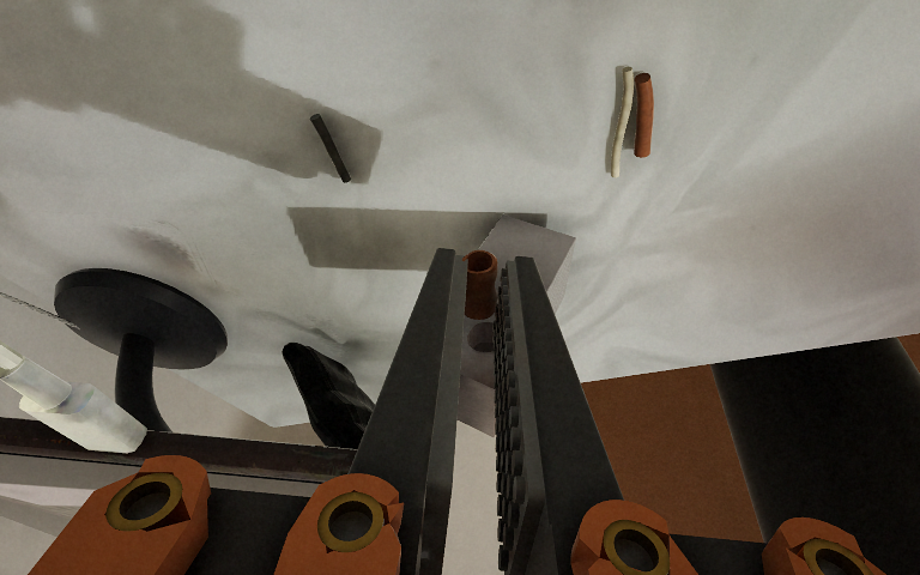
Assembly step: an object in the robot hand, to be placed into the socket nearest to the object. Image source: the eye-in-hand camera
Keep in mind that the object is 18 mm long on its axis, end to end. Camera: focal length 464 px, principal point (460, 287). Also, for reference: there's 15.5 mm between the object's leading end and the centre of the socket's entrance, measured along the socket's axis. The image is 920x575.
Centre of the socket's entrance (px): (486, 336)
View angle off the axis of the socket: 33.4 deg
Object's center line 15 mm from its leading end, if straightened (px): (479, 269)
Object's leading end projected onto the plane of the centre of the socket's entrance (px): (480, 342)
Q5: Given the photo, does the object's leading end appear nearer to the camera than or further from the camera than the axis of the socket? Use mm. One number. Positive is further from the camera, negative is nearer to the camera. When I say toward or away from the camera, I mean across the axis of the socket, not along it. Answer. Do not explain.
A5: -1.8
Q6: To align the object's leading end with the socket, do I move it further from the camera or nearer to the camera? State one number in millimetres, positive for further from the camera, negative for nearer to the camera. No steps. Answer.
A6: 1.8
